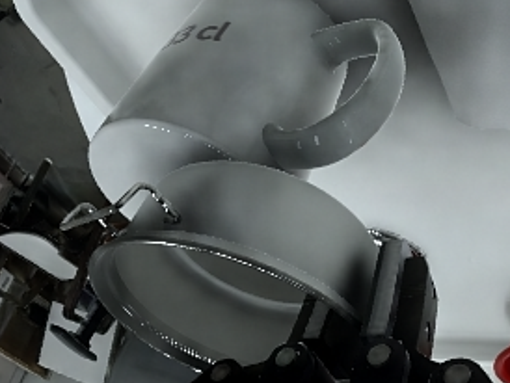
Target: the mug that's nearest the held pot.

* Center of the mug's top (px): (181, 203)
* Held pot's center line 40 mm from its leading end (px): (225, 341)
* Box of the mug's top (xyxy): [88, 123, 286, 264]
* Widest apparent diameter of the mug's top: 218 px
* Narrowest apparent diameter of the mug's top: 107 px
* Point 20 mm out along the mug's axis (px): (158, 248)
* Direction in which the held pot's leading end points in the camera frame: [0.27, -0.74, 0.62]
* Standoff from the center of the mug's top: 3.6 mm
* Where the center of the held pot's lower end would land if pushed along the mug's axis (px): (266, 237)
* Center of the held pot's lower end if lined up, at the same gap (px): (177, 211)
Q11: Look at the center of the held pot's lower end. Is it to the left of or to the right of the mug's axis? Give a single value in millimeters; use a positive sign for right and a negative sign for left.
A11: +33.7
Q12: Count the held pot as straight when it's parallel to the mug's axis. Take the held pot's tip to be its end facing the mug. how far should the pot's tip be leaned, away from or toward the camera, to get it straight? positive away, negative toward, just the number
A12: -5°
